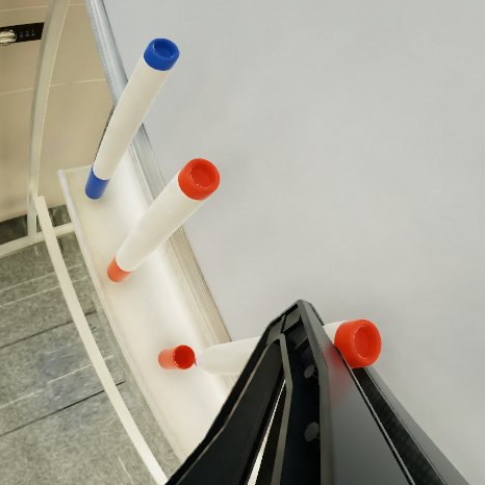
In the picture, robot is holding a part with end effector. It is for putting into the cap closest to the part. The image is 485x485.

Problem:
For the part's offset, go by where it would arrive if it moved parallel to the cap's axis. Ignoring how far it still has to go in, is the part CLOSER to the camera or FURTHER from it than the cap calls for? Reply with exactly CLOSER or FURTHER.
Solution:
FURTHER
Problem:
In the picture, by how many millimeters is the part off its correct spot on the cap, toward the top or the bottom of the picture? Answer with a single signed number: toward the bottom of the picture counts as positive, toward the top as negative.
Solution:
+2.5 mm
